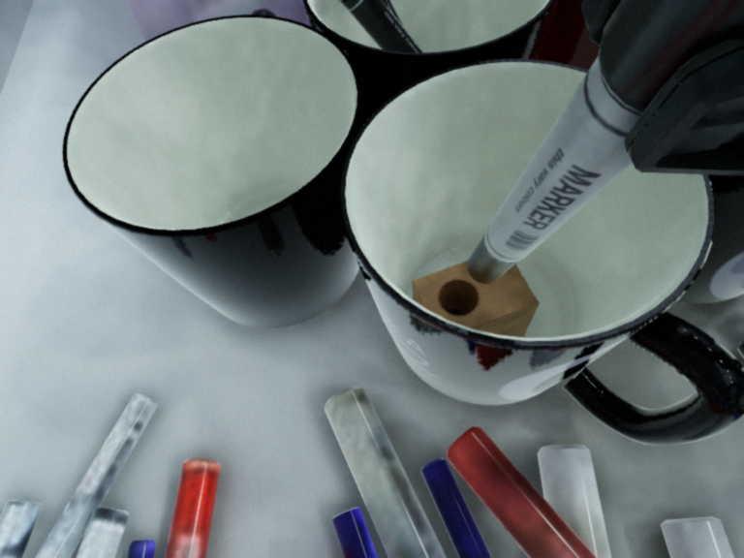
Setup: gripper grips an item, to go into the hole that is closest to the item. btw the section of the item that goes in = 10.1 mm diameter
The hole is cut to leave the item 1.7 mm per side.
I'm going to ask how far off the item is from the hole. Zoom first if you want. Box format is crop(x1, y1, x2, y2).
crop(310, 130, 590, 410)
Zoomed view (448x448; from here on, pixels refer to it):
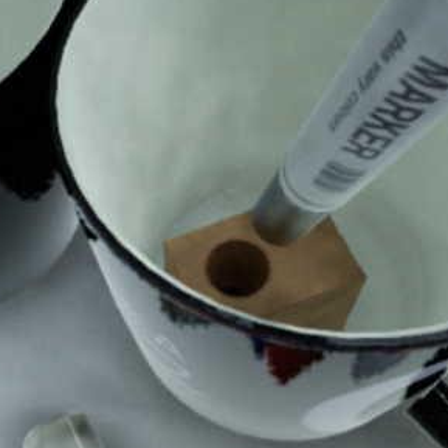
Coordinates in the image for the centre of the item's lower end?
(279, 218)
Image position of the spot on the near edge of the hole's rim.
(232, 296)
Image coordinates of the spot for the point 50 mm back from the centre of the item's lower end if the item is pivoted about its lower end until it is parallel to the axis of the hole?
(324, 11)
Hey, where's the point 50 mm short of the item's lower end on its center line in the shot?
(360, 125)
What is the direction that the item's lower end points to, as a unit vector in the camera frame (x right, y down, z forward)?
[0.04, 0.19, 0.98]
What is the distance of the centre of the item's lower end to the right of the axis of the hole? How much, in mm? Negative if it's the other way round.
6.2
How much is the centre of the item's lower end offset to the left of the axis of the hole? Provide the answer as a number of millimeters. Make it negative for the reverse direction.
-6.2
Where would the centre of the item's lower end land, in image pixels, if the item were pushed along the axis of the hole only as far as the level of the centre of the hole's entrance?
(264, 288)
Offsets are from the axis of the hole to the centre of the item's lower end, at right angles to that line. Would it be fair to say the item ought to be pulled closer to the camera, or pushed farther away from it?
pushed
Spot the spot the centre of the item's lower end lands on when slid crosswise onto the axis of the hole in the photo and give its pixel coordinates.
(247, 196)
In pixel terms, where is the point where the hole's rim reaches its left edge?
(205, 262)
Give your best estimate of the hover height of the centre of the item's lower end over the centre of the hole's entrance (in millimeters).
28.9 mm
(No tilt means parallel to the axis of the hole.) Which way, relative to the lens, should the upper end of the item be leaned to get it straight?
Away from the lens
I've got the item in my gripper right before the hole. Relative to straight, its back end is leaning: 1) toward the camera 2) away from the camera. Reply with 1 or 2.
1
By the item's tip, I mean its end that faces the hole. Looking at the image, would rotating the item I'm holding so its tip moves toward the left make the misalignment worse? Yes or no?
Yes
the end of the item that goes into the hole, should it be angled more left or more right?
right
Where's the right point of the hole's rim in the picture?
(269, 273)
